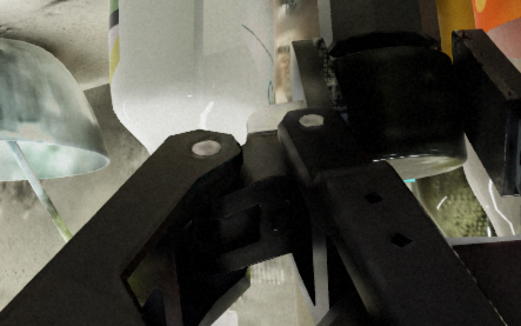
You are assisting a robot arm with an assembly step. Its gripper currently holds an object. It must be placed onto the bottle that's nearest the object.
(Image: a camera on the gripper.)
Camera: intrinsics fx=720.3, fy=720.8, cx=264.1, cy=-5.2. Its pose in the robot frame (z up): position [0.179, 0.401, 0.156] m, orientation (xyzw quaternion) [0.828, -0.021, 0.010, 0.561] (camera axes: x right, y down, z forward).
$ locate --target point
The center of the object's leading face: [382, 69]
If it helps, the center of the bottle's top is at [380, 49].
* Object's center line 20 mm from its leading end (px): [394, 151]
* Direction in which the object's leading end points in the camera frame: [-0.08, -0.91, 0.40]
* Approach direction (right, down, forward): [-0.04, -0.93, 0.37]
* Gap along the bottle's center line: 4 mm
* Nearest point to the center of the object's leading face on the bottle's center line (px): [381, 65]
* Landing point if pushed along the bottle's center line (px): [380, 53]
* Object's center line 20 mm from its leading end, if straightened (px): [390, 152]
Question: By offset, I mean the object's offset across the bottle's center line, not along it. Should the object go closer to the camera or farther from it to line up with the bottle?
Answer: Closer
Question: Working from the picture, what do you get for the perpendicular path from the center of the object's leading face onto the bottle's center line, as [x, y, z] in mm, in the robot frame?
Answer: [-0.5, 3.6, 0.0]
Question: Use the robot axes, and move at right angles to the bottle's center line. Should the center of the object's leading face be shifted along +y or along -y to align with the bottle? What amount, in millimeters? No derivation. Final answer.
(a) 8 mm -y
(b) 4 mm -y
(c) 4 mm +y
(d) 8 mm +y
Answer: c
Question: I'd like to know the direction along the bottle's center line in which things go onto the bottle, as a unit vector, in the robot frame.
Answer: [0.00, 0.00, -1.00]
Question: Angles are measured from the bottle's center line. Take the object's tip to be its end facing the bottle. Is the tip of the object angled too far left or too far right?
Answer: Too far left
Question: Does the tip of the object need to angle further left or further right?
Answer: Further right
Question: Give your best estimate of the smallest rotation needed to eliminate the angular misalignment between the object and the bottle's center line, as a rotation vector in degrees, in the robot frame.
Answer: [2, -2, 0]
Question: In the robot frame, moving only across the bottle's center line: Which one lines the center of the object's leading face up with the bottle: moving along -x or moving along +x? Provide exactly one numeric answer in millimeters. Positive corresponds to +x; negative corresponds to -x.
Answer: 0
